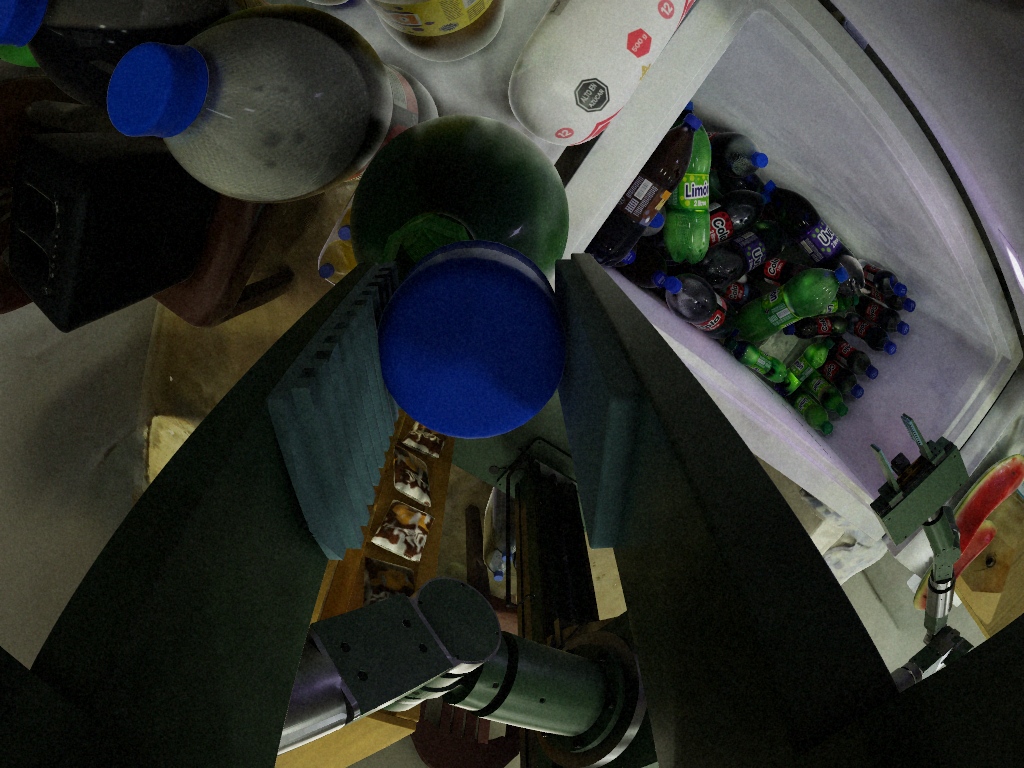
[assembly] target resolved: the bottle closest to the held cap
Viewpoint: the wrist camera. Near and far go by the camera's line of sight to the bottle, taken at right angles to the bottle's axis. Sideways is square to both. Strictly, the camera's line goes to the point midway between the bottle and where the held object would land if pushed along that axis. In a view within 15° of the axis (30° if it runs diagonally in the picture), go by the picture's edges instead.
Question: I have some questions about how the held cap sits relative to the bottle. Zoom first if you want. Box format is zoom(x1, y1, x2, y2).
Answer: zoom(300, 160, 670, 530)
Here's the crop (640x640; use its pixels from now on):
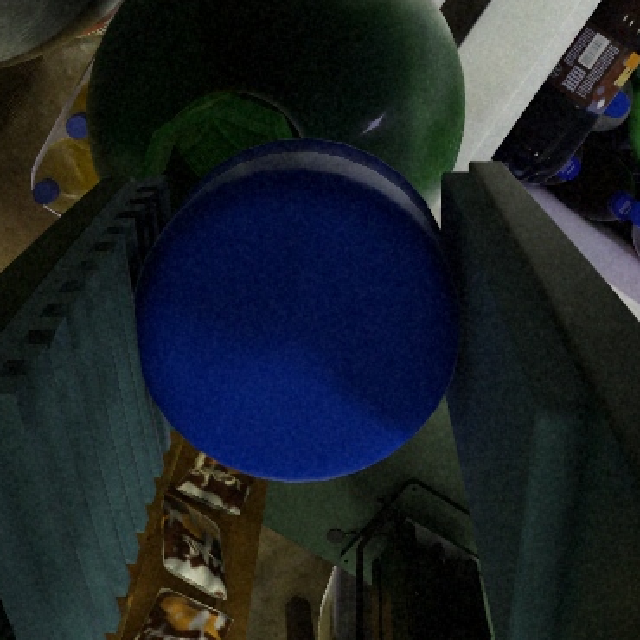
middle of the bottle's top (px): (215, 189)
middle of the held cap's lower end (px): (303, 284)
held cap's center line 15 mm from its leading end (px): (295, 328)
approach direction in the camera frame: [-0.01, -0.46, 0.89]
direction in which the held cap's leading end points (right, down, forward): [-0.03, -0.39, 0.92]
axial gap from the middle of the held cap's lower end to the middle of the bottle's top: 0.0344 m
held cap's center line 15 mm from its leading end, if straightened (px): (292, 340)
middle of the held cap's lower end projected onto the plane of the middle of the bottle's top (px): (318, 204)
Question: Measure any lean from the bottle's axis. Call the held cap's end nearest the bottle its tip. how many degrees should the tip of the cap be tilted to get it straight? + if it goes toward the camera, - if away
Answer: +5°
